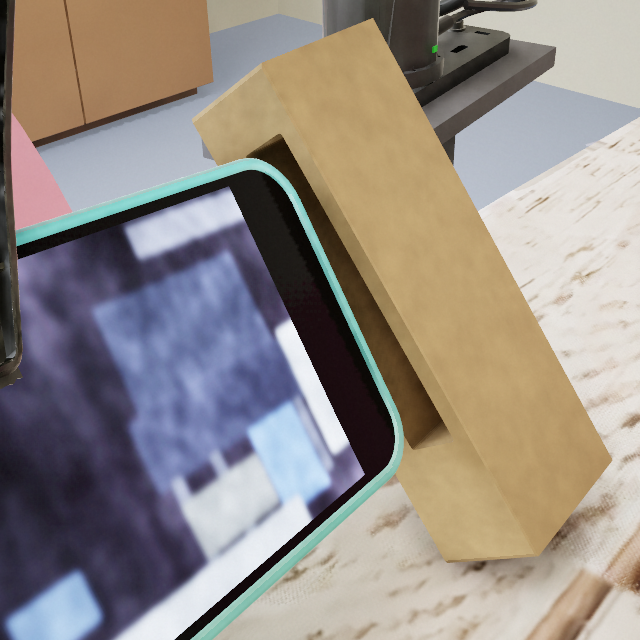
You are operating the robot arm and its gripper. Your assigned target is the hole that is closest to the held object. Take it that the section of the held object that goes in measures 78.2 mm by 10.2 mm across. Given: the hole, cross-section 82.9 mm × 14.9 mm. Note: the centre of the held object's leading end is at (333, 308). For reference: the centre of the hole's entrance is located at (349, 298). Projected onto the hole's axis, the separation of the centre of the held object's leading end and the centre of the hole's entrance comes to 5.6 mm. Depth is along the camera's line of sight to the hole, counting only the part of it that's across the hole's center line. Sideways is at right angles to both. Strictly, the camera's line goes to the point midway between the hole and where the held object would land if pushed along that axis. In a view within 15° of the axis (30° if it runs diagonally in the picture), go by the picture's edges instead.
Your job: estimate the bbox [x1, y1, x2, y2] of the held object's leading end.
[260, 175, 407, 435]

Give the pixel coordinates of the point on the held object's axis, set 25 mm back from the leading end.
(269, 345)

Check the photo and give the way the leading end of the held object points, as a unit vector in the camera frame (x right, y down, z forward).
[0.56, -0.33, 0.76]

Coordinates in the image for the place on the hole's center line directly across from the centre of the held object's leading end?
(334, 309)

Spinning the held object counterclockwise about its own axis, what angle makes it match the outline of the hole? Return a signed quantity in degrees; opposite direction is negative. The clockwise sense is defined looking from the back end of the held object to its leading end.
2

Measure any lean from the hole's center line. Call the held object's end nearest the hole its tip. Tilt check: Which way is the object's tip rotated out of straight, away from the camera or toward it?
The tip is rotated 9° away from the camera.

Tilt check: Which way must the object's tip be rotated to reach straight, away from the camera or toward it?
The tip must be rotated 9° toward the camera.

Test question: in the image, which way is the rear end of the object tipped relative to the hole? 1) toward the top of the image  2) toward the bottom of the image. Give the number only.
1

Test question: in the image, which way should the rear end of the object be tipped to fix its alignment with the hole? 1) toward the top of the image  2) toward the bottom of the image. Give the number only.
2

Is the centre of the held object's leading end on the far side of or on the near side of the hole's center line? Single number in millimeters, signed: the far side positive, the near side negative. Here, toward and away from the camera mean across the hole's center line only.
0
